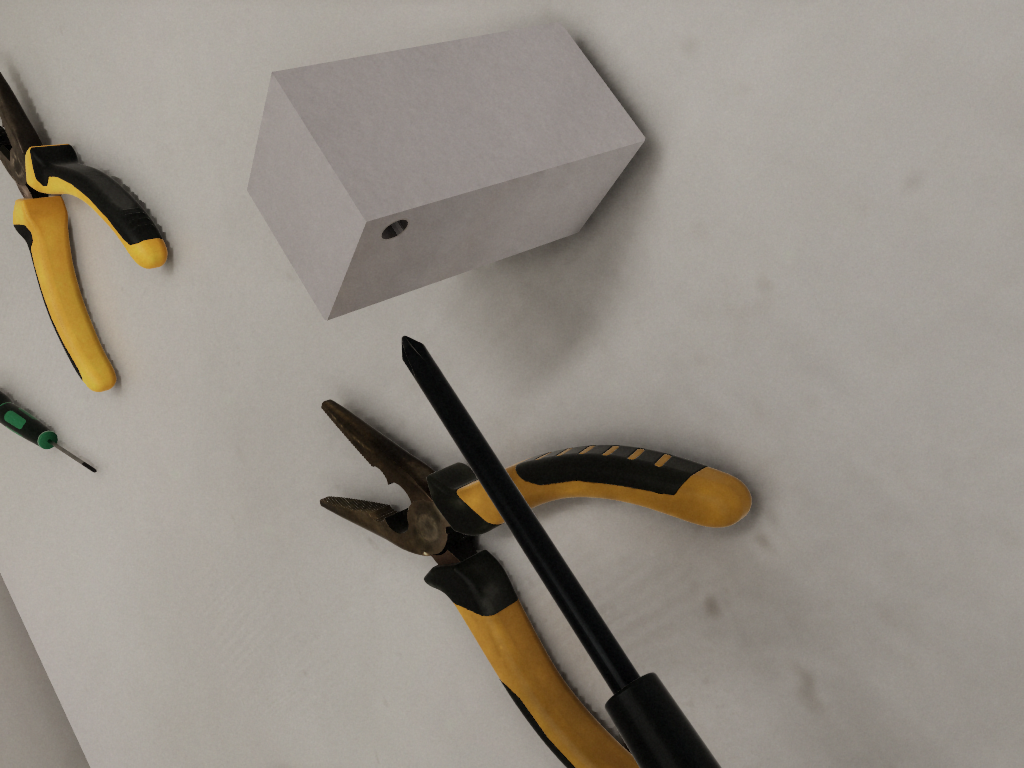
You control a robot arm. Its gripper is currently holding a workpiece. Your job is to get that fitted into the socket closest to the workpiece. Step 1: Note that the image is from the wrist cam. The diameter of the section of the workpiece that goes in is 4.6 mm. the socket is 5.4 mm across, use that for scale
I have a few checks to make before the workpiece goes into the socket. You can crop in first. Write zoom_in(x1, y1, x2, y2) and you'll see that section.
zoom_in(180, 100, 570, 490)
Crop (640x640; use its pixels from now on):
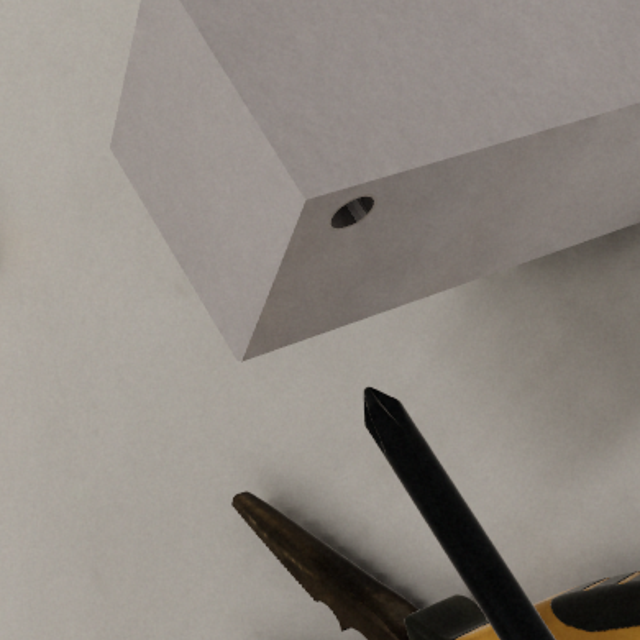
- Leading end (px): (367, 389)
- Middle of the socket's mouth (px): (352, 212)
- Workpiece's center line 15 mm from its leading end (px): (432, 491)
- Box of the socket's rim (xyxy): [330, 196, 373, 228]
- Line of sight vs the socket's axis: 65°
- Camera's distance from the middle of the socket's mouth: 16.6 cm
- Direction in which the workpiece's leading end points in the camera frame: [-0.50, -0.73, 0.46]
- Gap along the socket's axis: 17.2 mm
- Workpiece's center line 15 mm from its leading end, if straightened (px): (438, 504)
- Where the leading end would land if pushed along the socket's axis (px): (289, 263)
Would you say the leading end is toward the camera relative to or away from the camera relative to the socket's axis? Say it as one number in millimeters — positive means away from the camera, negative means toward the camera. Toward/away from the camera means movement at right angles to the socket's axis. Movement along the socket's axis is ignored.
2.7
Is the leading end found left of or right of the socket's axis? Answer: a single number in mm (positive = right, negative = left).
-8.8
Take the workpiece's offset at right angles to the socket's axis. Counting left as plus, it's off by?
8.8 mm
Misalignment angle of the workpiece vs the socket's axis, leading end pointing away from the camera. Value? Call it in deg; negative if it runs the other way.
15
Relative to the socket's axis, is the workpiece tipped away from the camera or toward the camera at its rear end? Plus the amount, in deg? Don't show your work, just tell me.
Toward, 15°
